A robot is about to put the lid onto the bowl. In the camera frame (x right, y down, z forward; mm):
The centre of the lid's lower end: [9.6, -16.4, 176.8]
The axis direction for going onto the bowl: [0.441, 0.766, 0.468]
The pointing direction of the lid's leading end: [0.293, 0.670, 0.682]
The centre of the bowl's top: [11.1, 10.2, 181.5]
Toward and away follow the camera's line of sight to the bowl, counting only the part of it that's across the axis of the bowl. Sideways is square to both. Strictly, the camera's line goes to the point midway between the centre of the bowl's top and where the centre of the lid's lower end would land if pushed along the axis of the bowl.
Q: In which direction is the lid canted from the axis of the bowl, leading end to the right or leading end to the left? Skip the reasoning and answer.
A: left
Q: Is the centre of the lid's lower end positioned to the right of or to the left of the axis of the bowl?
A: right
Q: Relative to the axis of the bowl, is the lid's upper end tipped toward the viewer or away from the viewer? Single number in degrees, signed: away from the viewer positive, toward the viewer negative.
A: -15
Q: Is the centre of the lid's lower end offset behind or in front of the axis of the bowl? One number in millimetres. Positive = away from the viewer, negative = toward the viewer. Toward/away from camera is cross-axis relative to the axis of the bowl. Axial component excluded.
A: 7.7
